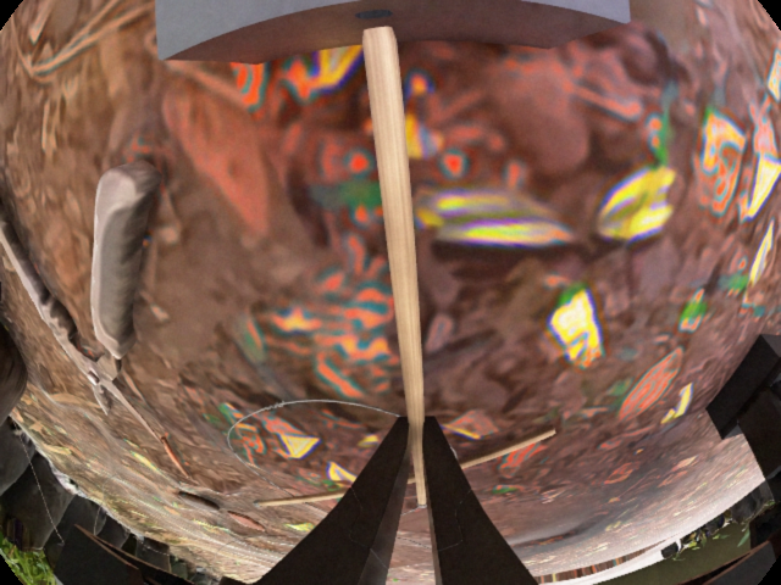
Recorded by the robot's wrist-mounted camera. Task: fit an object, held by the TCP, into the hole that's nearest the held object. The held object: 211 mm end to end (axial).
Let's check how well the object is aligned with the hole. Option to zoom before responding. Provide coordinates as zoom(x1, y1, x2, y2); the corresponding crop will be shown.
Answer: zoom(310, 0, 490, 180)
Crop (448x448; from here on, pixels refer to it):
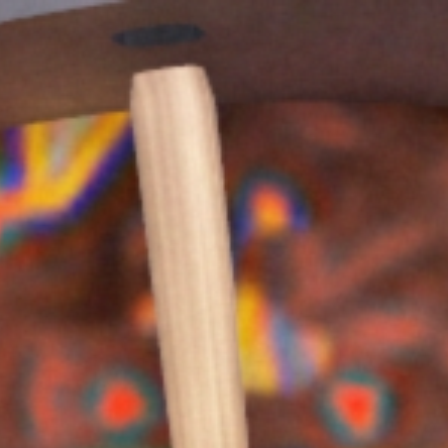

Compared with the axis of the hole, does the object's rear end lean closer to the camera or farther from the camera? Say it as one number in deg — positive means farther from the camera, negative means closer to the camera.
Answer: 4

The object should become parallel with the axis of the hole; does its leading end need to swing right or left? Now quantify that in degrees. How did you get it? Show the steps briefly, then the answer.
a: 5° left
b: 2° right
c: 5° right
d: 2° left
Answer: Leading end at (169, 72)
10 mm back along its center line: (186, 217)
If it were straight, that would be at (179, 217)
The difference has a component of 7.1 px right
At about 15.81 px/mm, that's 7.1 / 15.81 = 0.4 mm
Its rear end leans asin(0.4 / 10) = 2° that way, so its leading end points left
Answer: b

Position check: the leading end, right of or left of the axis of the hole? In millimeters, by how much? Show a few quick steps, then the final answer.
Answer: Leading end at (169, 72), hole at (158, 35)
Gap along the axis ≈ 3.1 mm
Pushed straight in, it lands at (166, 29)
Its miss has a component of 8.9 px right
Scale that way ≈ 16.0 px/mm
Offset = 8.9 / 16.0 = 0.6 mm
Answer: 0.6 mm right

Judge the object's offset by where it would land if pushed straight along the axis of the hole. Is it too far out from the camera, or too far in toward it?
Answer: Too far in toward the camera, 1.5 mm.

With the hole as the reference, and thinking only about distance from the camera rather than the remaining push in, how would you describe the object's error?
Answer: Closer to the camera than the target
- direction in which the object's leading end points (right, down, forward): [-0.10, -0.79, -0.60]
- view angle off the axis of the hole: 74°
